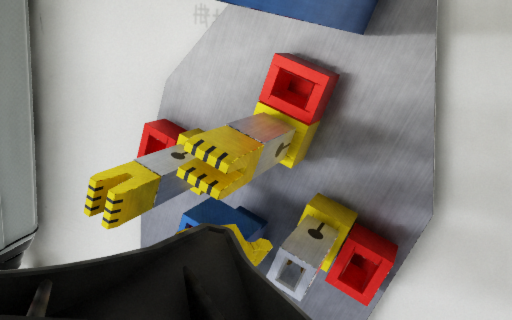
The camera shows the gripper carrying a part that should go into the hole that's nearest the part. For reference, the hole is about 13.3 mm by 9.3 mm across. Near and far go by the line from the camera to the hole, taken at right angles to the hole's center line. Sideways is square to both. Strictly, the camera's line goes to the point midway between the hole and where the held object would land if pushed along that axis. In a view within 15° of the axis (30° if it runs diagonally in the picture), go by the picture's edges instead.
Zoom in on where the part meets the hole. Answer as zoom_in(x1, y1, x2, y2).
zoom_in(180, 160, 330, 310)
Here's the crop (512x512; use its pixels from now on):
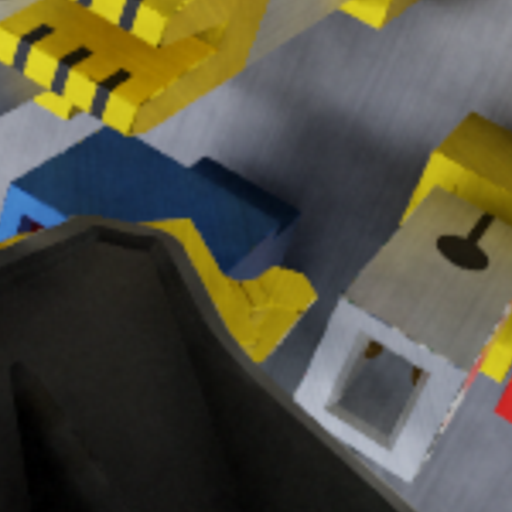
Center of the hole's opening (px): (375, 391)
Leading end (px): (290, 310)
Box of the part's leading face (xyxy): [260, 269, 321, 351]
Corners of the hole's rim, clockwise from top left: (362, 334), (426, 373), (388, 447), (327, 407)
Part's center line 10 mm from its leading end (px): (238, 319)
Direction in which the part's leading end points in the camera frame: [0.73, 0.04, 0.69]
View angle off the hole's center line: 37°
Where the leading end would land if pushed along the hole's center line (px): (300, 300)
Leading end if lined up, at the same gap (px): (366, 403)

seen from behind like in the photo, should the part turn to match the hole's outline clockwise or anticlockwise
anticlockwise

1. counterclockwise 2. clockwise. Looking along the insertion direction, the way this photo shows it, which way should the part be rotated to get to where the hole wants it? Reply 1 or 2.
1

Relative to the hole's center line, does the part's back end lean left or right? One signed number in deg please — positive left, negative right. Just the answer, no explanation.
26

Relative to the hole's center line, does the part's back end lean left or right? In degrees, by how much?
Left, 26°

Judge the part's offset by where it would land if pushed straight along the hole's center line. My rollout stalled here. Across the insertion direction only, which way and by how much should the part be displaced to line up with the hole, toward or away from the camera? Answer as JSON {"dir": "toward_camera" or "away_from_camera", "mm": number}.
{"dir": "away_from_camera", "mm": 3.4}

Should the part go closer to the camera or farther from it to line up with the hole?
Farther
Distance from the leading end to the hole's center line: 16.8 mm
